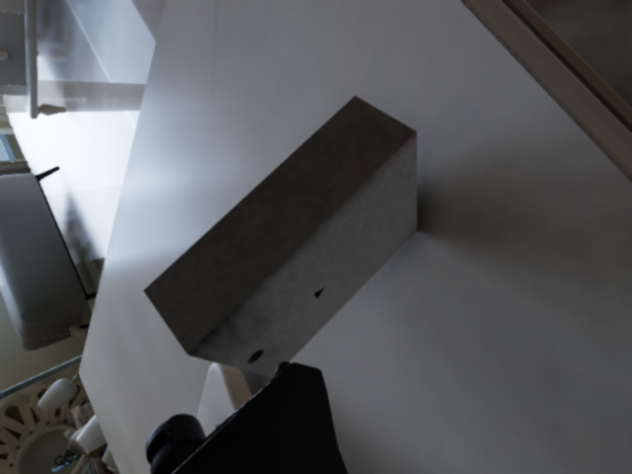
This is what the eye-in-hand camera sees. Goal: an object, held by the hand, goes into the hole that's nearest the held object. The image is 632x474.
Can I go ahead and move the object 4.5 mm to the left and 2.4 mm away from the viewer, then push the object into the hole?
No. Swing the object's rear end 8° toward the viewer, pivoting on its leading end. Then make that move, and push it straight in.

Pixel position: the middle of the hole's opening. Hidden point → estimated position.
(255, 356)

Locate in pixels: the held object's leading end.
(279, 365)

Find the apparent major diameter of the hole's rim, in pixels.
20 px

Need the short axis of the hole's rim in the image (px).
7 px

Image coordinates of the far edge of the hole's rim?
(258, 358)

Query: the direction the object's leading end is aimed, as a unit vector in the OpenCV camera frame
[-0.68, -0.64, 0.34]

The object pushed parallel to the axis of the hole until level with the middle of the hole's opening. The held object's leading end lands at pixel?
(263, 346)
